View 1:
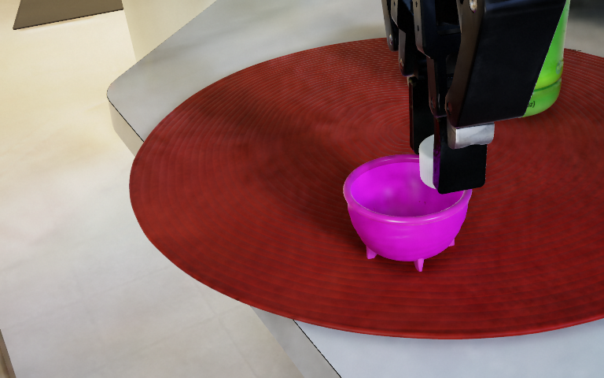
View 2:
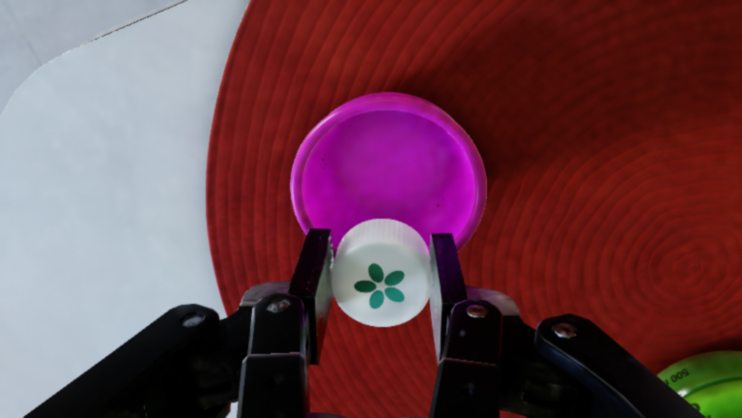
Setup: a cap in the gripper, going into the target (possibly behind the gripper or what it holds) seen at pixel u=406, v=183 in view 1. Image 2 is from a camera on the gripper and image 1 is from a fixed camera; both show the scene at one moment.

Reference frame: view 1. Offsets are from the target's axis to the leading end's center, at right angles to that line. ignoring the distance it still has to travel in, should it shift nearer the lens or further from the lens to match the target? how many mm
nearer the lens, 5.7 mm
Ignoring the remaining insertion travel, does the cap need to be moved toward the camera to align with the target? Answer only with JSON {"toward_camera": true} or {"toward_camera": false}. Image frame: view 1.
{"toward_camera": true}
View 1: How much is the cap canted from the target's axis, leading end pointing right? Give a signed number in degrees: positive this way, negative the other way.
3
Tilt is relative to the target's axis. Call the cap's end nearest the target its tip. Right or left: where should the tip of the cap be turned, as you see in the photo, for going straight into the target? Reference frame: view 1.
left
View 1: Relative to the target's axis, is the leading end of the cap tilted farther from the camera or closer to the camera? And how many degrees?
Farther, 1 deg
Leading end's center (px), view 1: (452, 175)
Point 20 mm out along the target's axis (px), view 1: (406, 145)
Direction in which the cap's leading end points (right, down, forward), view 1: [0.15, 0.84, 0.52]
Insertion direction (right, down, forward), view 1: [0.09, 0.85, 0.52]
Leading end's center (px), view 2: (382, 260)
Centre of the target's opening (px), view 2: (387, 196)
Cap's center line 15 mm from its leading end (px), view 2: (381, 284)
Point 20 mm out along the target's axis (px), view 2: (386, 228)
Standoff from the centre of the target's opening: 1.6 mm
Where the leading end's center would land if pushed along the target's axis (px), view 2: (382, 257)
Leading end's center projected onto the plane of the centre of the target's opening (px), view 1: (452, 177)
